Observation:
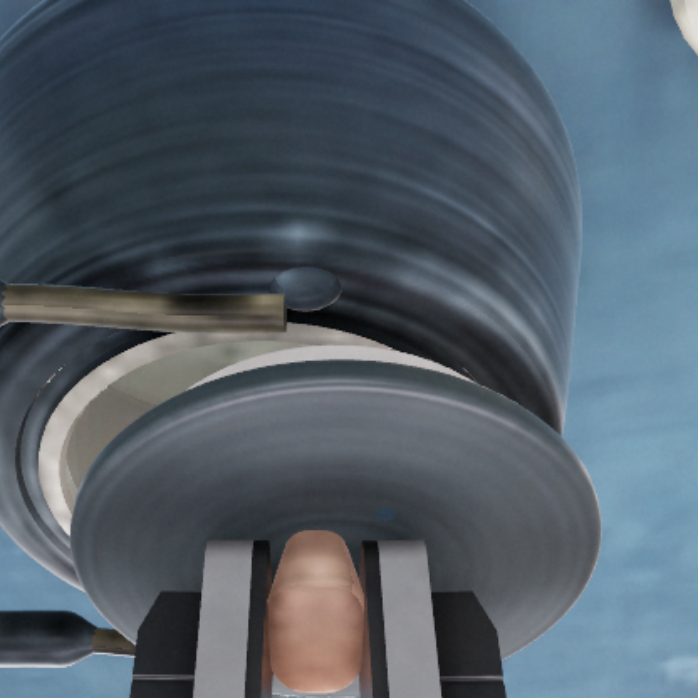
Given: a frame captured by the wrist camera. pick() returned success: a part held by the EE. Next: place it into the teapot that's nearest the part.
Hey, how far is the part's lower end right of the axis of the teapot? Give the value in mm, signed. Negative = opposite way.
+8.7
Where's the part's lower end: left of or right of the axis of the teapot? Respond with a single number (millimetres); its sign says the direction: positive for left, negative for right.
-8.7
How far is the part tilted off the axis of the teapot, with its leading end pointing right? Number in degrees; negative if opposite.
+1
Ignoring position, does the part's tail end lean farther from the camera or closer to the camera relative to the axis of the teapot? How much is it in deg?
closer, 1°
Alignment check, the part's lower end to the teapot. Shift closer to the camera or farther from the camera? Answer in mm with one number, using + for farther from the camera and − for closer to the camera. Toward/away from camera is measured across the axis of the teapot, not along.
+8.5
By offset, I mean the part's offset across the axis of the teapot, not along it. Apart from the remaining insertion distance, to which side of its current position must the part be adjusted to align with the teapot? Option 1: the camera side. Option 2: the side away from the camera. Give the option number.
2
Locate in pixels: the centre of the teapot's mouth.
(262, 488)
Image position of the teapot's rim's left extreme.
(64, 491)
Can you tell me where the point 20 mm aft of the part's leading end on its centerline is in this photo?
(333, 621)
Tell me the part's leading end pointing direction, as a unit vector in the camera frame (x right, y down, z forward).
[0.03, -0.79, 0.61]
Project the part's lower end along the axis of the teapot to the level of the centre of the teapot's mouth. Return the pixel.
(329, 445)
